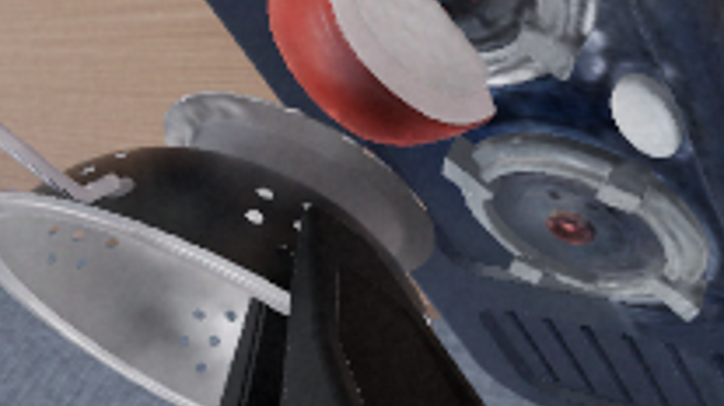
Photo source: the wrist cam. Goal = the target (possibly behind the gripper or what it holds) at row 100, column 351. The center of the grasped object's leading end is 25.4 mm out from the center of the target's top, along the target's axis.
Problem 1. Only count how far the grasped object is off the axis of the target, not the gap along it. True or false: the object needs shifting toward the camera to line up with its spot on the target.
False
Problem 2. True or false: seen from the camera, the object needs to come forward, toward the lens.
False
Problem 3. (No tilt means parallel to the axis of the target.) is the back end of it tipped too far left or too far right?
right
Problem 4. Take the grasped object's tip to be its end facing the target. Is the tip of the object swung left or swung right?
It's swung left.
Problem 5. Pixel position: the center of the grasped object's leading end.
[296, 187]
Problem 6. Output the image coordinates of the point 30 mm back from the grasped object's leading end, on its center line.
[227, 319]
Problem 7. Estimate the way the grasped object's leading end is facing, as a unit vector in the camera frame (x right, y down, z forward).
[0.39, -0.74, 0.55]
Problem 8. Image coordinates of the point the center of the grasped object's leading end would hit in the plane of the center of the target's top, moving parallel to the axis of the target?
[353, 95]
